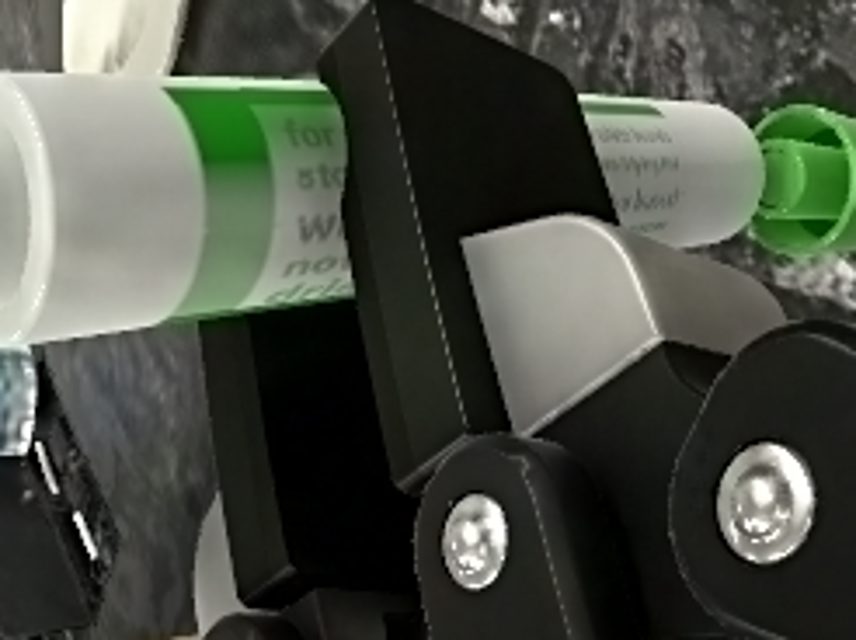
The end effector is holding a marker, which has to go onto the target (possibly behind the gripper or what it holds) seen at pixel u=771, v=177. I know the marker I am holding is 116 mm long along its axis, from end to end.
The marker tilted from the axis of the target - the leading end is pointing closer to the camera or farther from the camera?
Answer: farther
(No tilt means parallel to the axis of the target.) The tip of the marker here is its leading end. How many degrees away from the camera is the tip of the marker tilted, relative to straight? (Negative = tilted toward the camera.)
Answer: 12°
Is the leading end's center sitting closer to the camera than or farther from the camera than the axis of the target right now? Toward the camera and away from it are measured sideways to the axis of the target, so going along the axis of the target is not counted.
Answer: farther
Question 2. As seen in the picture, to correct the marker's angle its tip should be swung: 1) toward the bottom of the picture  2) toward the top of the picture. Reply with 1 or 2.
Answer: 1
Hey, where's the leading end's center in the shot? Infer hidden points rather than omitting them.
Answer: [703, 173]
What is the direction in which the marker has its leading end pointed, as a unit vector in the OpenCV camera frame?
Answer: [0.47, -0.06, 0.88]
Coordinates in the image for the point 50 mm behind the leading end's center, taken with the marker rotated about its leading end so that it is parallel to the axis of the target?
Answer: [352, 145]
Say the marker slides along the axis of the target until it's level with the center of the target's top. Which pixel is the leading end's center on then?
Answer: [725, 175]
